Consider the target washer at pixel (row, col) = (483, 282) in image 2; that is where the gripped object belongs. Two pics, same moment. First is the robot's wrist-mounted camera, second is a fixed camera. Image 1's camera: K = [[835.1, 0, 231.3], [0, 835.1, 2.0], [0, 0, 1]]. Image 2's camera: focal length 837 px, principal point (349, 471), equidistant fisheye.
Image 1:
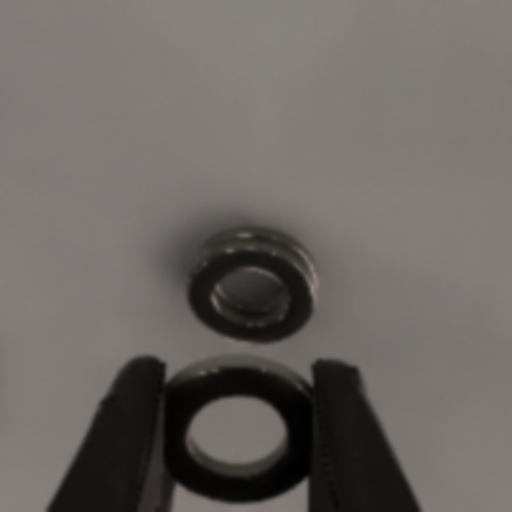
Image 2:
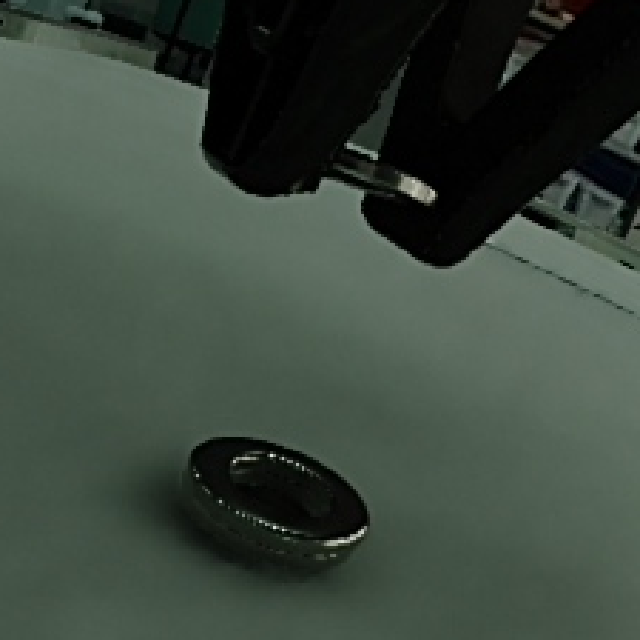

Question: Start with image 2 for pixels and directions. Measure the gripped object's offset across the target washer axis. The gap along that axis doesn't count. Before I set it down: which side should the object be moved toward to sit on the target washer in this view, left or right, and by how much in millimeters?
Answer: Right, 5.8 millimeters
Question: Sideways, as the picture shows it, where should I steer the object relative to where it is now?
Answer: Further right
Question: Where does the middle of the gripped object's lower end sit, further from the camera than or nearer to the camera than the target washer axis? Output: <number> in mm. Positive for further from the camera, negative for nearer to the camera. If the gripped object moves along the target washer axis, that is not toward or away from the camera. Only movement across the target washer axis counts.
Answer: +9.4
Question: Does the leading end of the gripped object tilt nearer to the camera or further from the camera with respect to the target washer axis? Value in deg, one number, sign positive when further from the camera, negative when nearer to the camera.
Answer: -9.1
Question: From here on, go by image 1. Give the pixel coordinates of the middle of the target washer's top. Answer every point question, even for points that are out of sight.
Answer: (250, 299)
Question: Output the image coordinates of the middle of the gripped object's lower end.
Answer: (237, 424)
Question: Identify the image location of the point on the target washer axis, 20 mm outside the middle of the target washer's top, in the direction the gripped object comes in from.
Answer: (239, 416)
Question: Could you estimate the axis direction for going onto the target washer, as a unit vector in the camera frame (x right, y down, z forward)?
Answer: [0.09, -0.43, 0.90]
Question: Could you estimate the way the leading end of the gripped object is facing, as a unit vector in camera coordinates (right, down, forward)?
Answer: [0.01, -0.31, 0.95]
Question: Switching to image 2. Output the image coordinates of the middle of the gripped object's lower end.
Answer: (342, 176)
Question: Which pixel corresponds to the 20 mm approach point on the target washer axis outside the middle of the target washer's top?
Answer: (356, 302)
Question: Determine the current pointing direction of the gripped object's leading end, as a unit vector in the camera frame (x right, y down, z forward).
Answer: [-0.36, 0.90, 0.24]
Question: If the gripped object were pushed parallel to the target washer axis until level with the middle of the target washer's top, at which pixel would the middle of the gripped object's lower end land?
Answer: (244, 429)
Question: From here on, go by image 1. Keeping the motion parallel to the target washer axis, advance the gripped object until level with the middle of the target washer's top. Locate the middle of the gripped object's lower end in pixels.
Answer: (255, 242)
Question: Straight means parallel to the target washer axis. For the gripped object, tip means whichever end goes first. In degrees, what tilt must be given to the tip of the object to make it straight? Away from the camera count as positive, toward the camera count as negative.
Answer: -8.3°
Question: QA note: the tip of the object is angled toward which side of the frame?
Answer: Left
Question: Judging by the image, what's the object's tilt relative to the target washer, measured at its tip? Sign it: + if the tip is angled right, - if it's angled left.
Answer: -3.9°
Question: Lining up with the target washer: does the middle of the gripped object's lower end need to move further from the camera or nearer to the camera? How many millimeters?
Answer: further, 11.0 mm
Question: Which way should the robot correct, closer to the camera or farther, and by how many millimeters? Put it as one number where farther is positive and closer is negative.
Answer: +11.0 mm
